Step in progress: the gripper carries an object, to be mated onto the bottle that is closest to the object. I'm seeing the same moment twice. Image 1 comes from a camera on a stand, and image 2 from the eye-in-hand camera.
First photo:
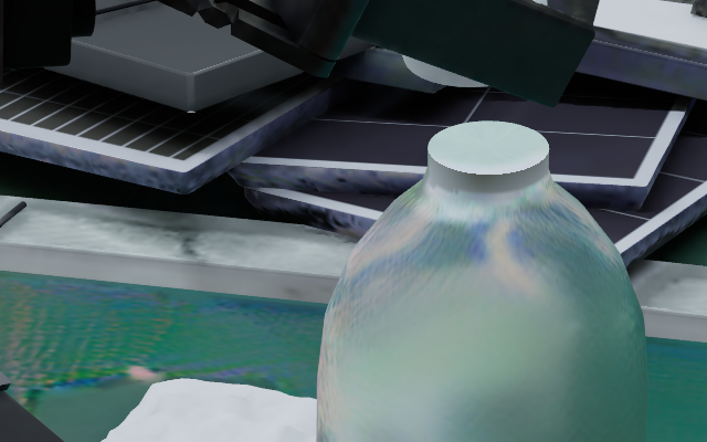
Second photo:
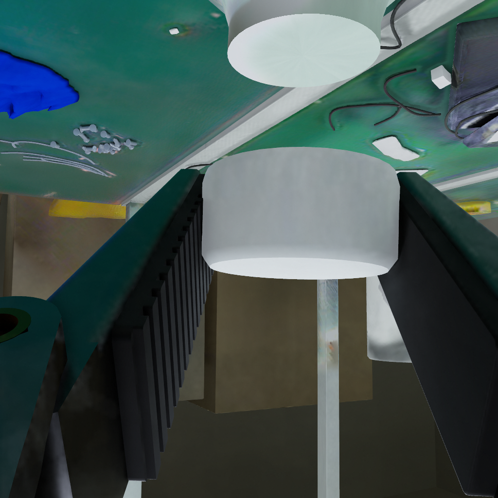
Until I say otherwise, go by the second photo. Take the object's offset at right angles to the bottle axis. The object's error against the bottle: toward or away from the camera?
Toward

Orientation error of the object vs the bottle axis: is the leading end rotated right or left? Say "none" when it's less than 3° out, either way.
none

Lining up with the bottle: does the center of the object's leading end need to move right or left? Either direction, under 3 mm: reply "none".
none

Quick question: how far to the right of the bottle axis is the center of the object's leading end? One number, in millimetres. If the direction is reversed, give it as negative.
-0.7

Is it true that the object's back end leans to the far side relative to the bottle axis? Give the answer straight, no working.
no

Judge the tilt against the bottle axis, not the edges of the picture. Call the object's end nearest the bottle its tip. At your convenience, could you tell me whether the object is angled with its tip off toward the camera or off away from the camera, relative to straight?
Away

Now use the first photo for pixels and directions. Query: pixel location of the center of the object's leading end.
(475, 54)

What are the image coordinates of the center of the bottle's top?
(488, 147)

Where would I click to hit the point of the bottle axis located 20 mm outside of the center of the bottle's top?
(488, 73)

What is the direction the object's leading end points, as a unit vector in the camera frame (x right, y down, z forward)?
[0.05, 0.87, 0.50]

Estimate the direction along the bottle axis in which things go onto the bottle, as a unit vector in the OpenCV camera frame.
[0.02, 0.88, 0.47]

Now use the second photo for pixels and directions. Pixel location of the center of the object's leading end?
(299, 179)

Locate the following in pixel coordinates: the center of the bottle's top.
(302, 55)

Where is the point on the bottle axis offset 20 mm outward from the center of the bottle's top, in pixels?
(303, 153)

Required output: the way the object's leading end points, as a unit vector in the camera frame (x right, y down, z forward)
[0.03, -0.99, 0.16]

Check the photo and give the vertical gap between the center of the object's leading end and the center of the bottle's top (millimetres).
26.1 mm

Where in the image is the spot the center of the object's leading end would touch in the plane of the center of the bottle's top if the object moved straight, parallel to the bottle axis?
(299, 46)

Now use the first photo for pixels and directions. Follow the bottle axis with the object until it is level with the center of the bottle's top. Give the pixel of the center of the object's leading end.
(475, 150)
